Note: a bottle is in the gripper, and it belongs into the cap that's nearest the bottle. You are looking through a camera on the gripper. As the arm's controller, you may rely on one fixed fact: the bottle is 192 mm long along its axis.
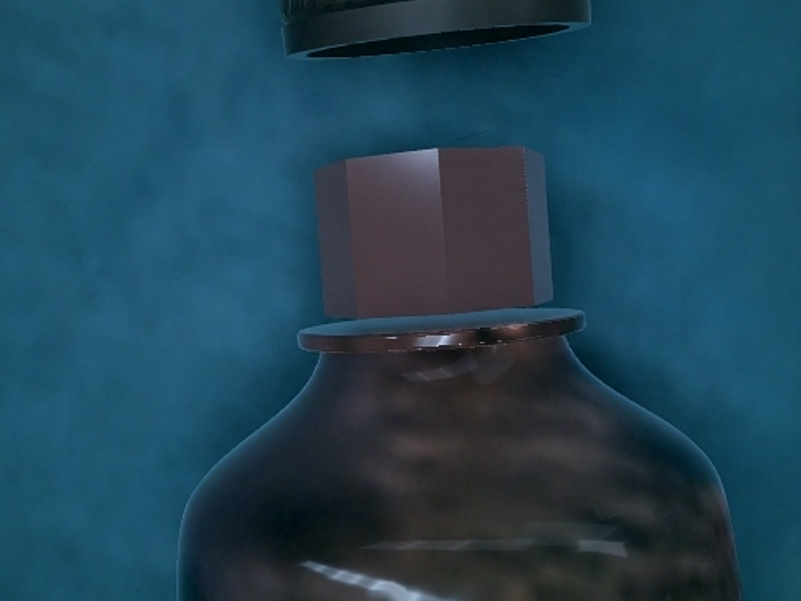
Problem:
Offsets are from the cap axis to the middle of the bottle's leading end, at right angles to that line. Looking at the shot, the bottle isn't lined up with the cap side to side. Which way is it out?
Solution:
Left
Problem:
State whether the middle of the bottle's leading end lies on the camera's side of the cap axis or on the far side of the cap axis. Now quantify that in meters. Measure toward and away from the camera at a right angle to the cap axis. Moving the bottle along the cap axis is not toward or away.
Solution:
Hard to tell from this view: somewhere between 0.003 m to the camera's side and 0.008 m to the far side. I'd look again from closer, or from another side.
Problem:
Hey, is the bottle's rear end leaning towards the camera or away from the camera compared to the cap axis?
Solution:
towards
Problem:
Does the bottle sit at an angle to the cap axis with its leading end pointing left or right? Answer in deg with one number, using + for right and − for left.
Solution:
1.3
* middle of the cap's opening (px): (437, 42)
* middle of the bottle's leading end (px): (428, 162)
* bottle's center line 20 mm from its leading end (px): (442, 343)
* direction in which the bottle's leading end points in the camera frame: [-0.07, -1.00, -0.04]
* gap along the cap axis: 0.012 m
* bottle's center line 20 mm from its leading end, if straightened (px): (446, 337)
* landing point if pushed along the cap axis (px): (417, 47)
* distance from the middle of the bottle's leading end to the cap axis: 0.006 m
